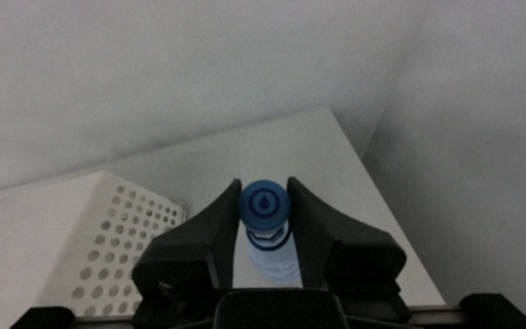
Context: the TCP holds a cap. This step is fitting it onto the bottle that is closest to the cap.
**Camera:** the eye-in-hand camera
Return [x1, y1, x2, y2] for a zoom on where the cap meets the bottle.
[200, 180, 310, 290]
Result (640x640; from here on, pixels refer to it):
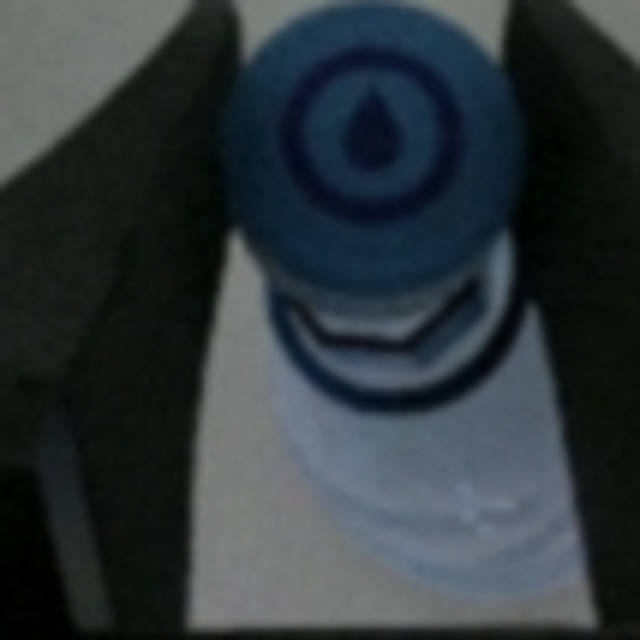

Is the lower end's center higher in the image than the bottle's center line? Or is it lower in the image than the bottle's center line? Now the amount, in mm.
higher, 6 mm

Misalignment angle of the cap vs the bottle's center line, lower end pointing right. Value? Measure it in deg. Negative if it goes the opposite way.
-12.9

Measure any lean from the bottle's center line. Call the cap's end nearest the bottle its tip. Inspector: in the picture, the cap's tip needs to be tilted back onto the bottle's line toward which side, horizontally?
Right
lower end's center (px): [370, 171]
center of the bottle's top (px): [375, 234]
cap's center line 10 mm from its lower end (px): [371, 142]
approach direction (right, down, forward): [0.21, 0.56, 0.80]
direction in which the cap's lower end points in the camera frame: [-0.01, 0.52, 0.85]
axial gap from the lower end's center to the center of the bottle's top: 4 mm
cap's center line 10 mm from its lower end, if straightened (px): [350, 137]
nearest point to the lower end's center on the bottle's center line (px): [366, 222]
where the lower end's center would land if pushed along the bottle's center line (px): [378, 184]
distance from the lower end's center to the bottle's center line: 6 mm
